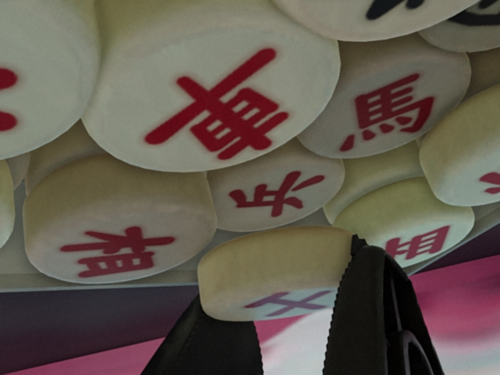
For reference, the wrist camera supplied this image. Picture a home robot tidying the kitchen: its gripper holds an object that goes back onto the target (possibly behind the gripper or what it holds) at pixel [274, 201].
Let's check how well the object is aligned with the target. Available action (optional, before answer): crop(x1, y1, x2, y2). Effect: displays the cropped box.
crop(110, 50, 400, 340)
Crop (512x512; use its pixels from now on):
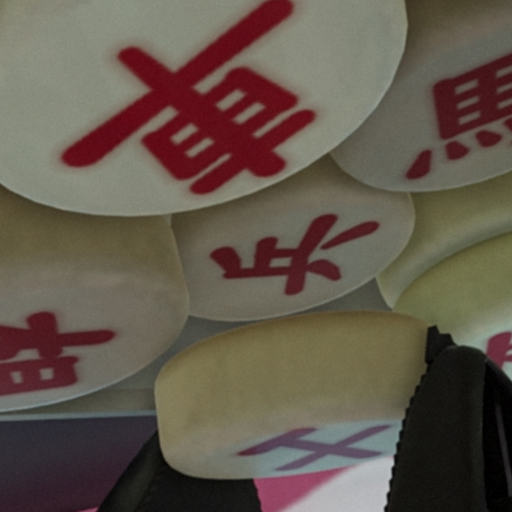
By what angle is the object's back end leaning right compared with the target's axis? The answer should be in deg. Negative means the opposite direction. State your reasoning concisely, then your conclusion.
Leading end at [297, 352]
10 mm back along its center line: [315, 461]
If it were straight, that would be at [327, 456]
The difference has a component of 13.2 px left
At about 11.45 px/mm, that's 13.2 / 11.45 = 1.2 mm
Its back end leans asin(1.2 / 10) = 7° that way, so its leading end points right
So: -7
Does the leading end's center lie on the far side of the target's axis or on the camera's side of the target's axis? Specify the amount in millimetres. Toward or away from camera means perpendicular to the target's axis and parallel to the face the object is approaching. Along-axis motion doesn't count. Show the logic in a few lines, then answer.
Leading end at [297, 352], target at [289, 267]
Gap along the axis ≈ 9.8 mm
Pushed straight on, it lands at [270, 259]
Its miss has a component of 12.7 px towards the camera
Scale that way ≈ 4.41 px/mm
Offset = 12.7 / 4.41 = 2.9 mm
So: camera's side, 2.9 mm
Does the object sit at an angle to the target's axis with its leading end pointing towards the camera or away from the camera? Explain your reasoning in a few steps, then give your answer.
If it were straight, the object would be seen about 70° from end-on
It's seen about 75° from end-on
Its back end leans 75 - 70 = 5° away from the camera, so its leading end points towards the camera
So: towards
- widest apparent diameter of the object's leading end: 291 px
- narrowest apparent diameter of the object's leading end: 77 px
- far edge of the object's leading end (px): [309, 384]
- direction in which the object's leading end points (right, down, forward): [-0.14, -0.92, 0.36]
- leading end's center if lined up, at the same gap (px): [316, 357]
